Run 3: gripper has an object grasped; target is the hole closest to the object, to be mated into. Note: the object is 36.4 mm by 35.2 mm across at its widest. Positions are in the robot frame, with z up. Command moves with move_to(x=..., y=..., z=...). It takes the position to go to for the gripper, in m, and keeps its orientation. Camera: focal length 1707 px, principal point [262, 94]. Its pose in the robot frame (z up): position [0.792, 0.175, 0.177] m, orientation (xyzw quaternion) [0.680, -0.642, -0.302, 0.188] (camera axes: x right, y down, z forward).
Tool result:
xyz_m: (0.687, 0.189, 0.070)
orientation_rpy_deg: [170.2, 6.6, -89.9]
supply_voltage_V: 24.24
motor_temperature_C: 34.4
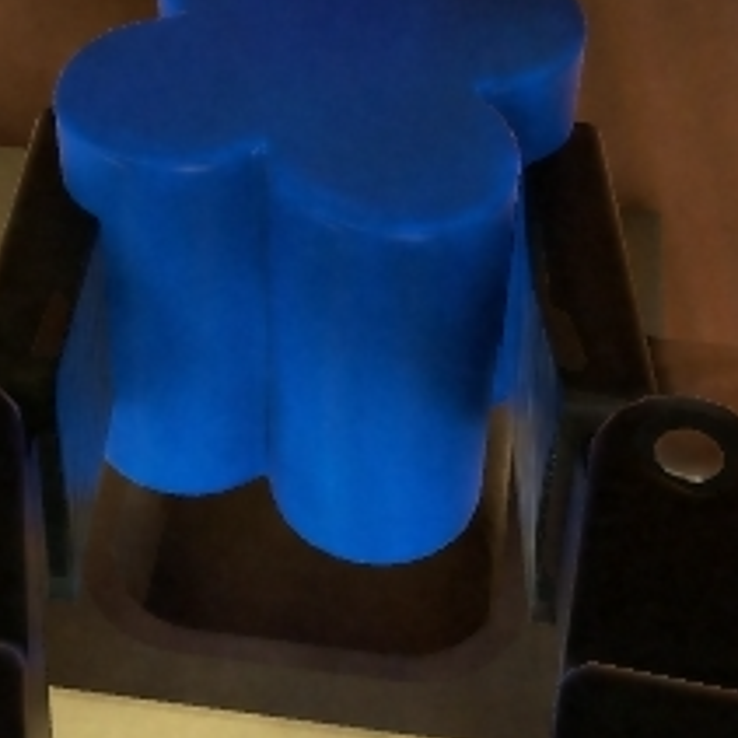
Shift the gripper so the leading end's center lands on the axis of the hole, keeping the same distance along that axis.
move_to(x=0.687, y=0.189, z=0.070)
